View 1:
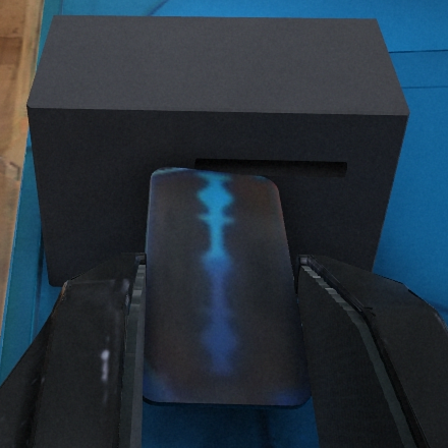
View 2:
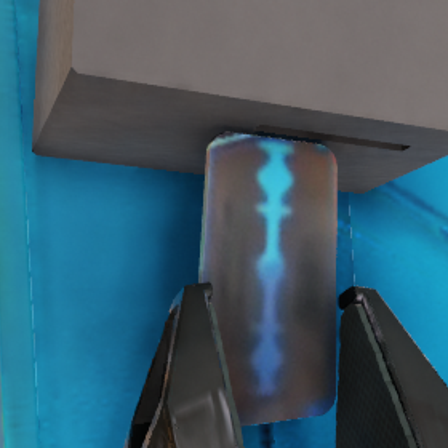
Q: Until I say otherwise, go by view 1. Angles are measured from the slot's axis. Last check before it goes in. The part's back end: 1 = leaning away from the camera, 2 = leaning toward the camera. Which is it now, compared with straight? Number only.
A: 1
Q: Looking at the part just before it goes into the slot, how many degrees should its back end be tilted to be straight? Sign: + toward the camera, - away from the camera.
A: +7°
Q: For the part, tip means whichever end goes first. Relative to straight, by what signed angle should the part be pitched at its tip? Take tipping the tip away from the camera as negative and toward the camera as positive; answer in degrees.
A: -7°
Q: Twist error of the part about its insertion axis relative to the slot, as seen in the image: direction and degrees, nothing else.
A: clockwise 8°
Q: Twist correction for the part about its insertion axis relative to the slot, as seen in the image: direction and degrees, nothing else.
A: counterclockwise 8°
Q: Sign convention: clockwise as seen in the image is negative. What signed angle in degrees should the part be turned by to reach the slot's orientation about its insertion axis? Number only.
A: 8
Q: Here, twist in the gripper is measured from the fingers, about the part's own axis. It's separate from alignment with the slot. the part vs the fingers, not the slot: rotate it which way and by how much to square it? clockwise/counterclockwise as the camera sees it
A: counterclockwise, 7°
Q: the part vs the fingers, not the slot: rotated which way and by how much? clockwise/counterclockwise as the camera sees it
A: clockwise, 7°
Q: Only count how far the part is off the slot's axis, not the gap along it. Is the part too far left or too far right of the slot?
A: left
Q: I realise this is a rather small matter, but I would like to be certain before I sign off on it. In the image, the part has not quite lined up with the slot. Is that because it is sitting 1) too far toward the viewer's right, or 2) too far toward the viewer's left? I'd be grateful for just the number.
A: 2
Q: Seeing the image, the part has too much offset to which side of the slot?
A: The left
